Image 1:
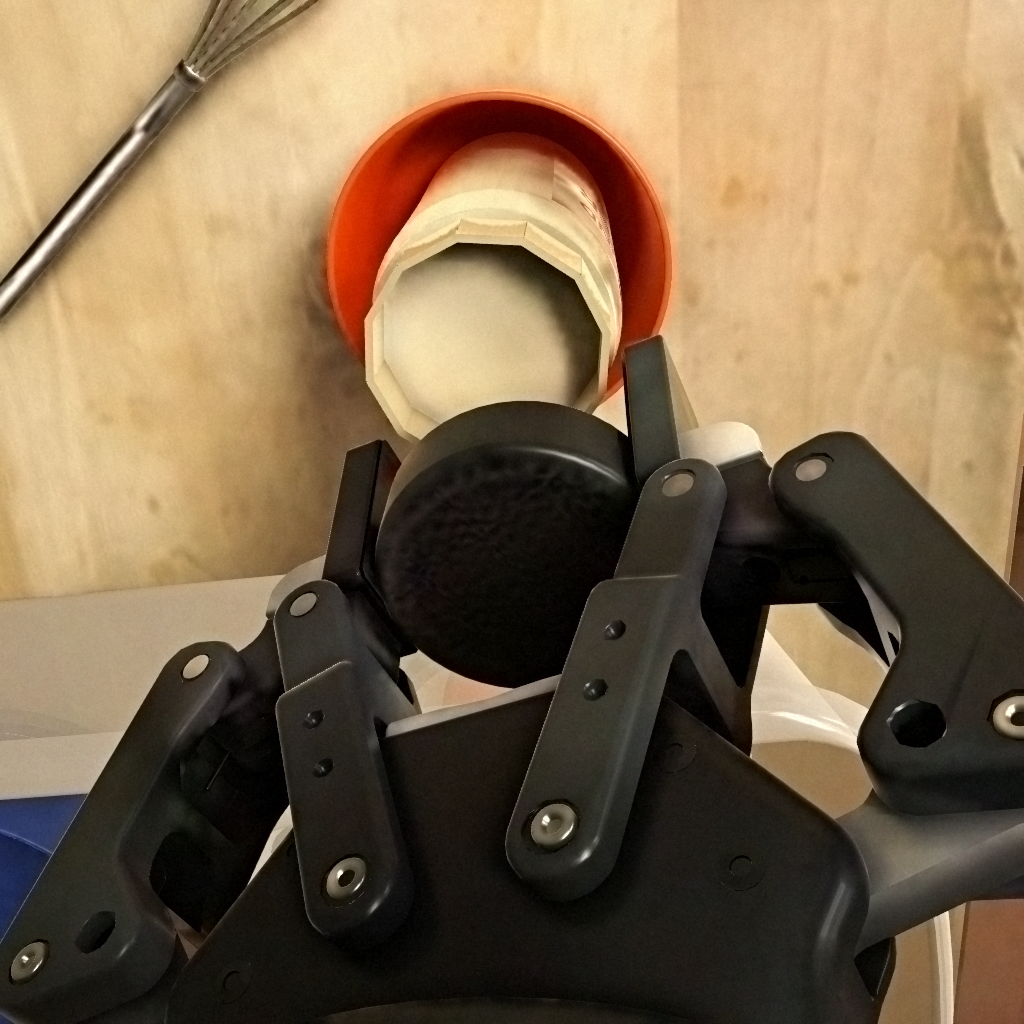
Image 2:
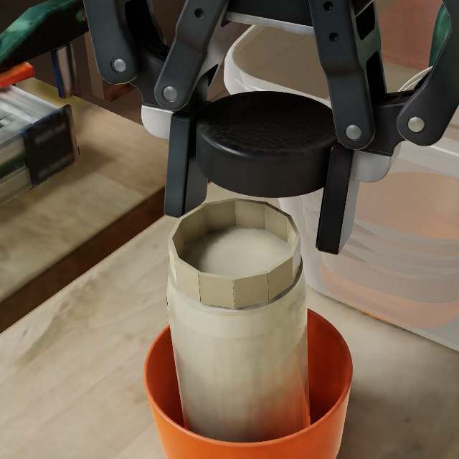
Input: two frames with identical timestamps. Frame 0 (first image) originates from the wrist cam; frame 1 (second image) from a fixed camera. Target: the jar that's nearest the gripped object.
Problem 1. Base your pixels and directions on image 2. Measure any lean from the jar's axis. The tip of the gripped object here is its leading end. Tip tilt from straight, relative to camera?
5° toward the camera.
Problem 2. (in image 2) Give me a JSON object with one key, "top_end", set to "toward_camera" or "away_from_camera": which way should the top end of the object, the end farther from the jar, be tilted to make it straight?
{"top_end": "toward_camera"}
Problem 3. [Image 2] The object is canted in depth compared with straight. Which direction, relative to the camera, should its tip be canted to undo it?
Away from the camera
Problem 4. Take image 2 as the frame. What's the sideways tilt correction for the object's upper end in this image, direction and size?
Left, 5°
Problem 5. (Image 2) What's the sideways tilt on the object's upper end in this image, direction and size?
Right, 5°
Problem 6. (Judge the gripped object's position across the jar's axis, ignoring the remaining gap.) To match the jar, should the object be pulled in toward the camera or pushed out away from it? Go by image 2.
Pulled in
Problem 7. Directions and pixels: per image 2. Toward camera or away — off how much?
24 mm away from the camera.
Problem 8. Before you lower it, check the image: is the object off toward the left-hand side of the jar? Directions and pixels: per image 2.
No
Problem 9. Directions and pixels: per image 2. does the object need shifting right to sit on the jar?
no
